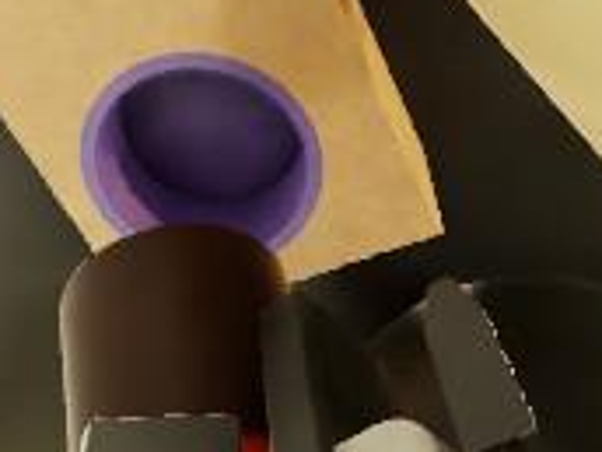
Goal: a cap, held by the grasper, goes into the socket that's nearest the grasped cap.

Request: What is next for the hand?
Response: Swing the cap's tail end 19.5° to the left and 7.5° toward the viewer, pivoting on its leading end. Move the cap 2 mm to the left and 7 mm toward the viewer. Then slide it straight in.
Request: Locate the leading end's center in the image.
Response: [175, 304]
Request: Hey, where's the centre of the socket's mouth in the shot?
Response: [198, 170]
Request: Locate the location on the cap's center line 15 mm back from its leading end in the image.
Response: [189, 378]
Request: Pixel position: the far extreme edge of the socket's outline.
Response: [176, 254]
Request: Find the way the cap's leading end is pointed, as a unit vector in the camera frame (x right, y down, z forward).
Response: [-0.16, -0.65, 0.74]
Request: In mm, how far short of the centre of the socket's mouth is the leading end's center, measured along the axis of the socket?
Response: 33 mm
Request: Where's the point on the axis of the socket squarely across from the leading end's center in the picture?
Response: [171, 268]
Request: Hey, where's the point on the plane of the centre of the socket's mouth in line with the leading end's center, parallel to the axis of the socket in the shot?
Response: [201, 201]
